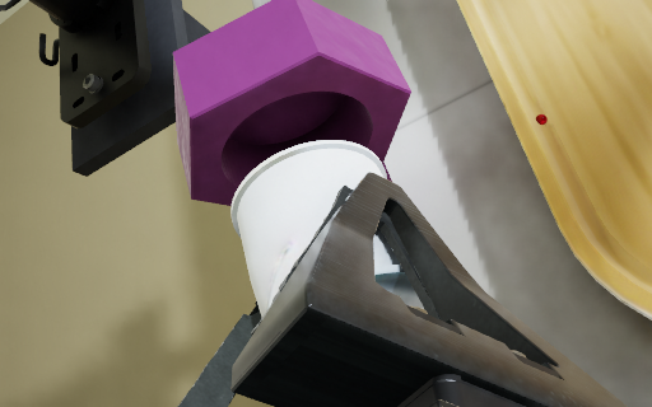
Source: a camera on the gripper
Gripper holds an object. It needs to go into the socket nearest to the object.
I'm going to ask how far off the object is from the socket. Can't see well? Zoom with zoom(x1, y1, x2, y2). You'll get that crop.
zoom(120, 20, 470, 370)
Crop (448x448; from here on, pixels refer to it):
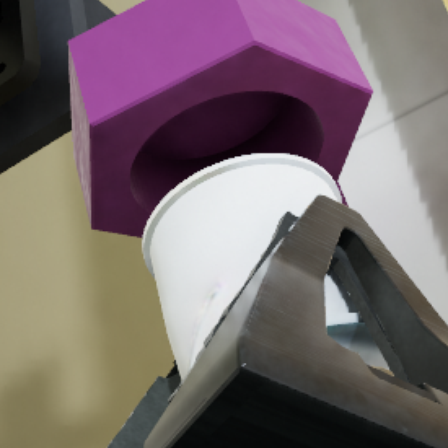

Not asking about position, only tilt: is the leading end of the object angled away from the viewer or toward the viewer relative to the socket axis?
Away

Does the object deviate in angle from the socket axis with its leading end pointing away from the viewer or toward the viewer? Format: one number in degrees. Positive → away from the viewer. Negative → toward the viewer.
8

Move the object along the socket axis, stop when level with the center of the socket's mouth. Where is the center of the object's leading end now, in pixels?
(216, 156)

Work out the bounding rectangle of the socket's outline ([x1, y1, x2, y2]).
[130, 91, 323, 224]

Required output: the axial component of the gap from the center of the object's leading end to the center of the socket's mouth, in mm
22.9 mm

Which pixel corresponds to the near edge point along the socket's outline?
(206, 100)

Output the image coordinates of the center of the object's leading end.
(243, 228)

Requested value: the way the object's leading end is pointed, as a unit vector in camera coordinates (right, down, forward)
[-0.29, -0.73, 0.61]

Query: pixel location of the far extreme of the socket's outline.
(247, 214)

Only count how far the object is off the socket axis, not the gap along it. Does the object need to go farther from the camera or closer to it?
Farther from the camera, by 5.0 mm.

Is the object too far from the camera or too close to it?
Too close to the camera, by 5.0 mm.

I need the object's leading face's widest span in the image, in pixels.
205 px

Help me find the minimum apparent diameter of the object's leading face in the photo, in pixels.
129 px

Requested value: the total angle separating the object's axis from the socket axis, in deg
8°
